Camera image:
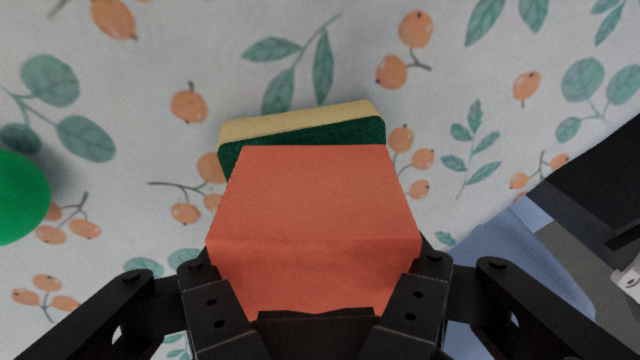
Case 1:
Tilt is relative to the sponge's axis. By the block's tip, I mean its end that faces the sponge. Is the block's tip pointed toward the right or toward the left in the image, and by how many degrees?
Toward the right, 6°
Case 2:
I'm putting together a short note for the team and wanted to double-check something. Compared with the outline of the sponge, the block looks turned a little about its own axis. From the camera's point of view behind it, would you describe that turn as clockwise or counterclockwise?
Clockwise
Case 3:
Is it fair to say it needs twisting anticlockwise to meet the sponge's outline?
Yes
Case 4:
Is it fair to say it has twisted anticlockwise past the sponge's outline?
No
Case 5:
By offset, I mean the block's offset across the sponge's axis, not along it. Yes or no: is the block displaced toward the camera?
Yes
